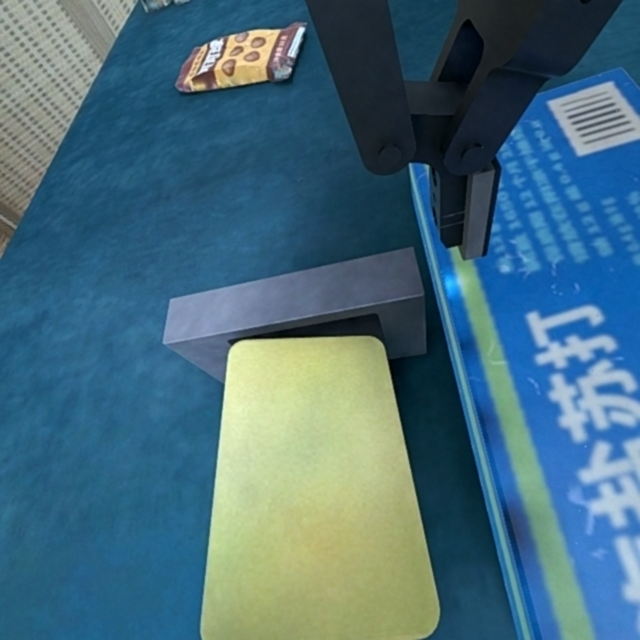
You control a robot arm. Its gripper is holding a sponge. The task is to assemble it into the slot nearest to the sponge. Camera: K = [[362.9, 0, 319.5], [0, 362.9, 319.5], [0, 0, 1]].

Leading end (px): [306, 351]
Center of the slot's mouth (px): [307, 340]
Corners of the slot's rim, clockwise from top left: [225, 340], [377, 312], [385, 340], [251, 362]
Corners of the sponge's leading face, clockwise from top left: [236, 338], [375, 333], [367, 362], [243, 367]
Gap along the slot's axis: 6.4 mm
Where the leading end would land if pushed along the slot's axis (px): [306, 340]
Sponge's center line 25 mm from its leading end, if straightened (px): [308, 399]
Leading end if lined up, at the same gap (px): [308, 351]

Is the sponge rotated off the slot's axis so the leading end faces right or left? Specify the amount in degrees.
Left, 1°

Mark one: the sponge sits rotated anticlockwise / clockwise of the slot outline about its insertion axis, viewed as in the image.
clockwise

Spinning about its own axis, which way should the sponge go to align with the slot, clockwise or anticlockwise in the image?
It should go anticlockwise.

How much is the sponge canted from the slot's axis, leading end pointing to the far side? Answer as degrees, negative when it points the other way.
8

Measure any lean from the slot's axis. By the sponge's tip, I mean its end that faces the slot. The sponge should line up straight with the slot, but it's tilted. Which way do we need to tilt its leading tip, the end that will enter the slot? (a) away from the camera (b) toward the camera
b

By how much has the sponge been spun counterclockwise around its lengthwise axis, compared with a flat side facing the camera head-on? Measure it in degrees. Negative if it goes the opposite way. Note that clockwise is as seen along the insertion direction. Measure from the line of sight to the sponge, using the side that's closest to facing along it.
-2
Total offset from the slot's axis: 0.7 mm
